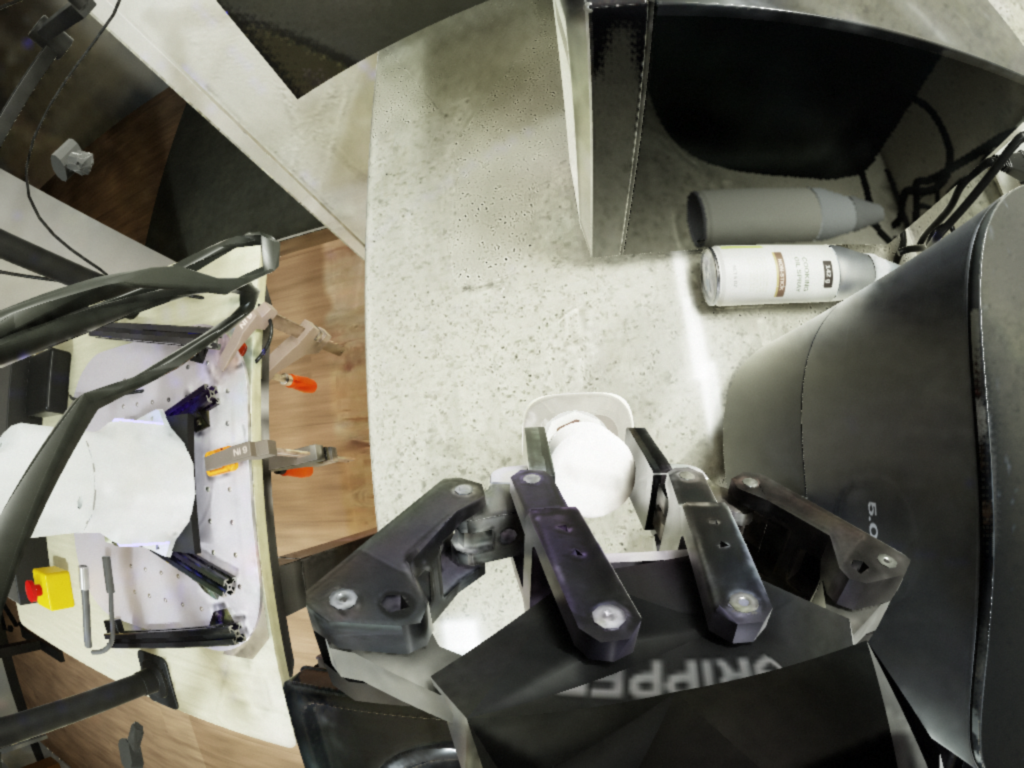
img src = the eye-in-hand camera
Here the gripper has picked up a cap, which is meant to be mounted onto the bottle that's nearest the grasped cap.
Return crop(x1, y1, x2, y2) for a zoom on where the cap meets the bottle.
crop(490, 380, 670, 560)
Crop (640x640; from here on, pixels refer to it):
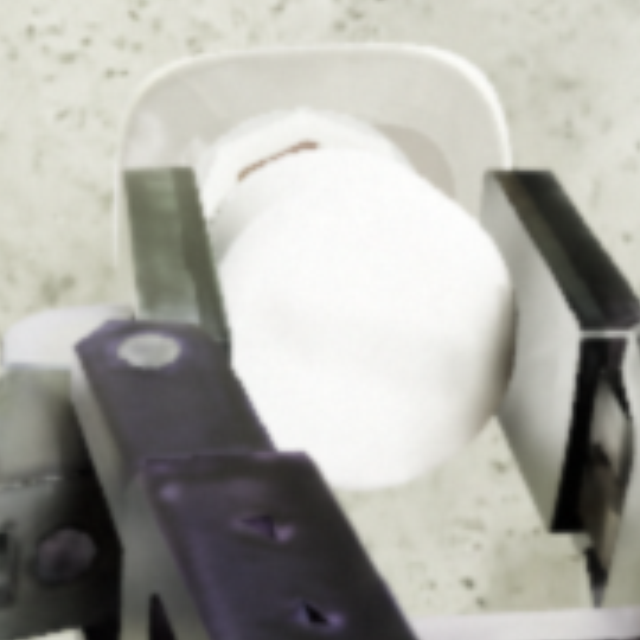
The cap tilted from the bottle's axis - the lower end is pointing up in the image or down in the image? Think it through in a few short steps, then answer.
Lower end at [332, 292]
20 mm back along its center line: [361, 329]
If it were straight, that would be at [331, 293]
The difference has a component of 37.2 px down in the image
At about 10.45 px/mm, that's 37.2 / 10.45 = 3.6 mm
Its top leans asin(3.6 / 20) = 10° that way, so its lower end points up in the image
So: Up
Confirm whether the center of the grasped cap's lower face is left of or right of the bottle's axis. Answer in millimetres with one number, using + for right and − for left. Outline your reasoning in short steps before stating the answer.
Lower end at [332, 292], bottle at [306, 229]
Gap along the axis ≈ 5.1 mm
Pushed straight on, it lands at [332, 292]
Its miss has a component of 25.4 px right
Scale that way ≈ 9.03 px/mm
Offset = 25.4 / 9.03 = 2.8 mm
So: 2.8
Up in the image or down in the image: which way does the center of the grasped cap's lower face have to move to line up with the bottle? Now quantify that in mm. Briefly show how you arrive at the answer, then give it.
Lower end at [332, 292], bottle at [306, 229]
Gap along the axis ≈ 5.1 mm
Pushed straight on, it lands at [332, 292]
Its miss has a component of 62.7 px down in the image
Scale that way ≈ 9.03 px/mm
Offset = 62.7 / 9.03 = 6.9 mm
So: Up, 6.9 mm
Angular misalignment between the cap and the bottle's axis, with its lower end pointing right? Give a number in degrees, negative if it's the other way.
-8
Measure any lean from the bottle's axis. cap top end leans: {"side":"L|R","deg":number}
{"side":"R","deg":8}
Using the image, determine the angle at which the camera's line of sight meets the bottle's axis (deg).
2°
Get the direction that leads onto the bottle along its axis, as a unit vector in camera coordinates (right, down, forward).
[0.16, 0.16, 0.97]
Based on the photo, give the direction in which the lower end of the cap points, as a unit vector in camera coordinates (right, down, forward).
[0.01, -0.01, 1.00]
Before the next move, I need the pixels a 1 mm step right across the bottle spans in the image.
9.0
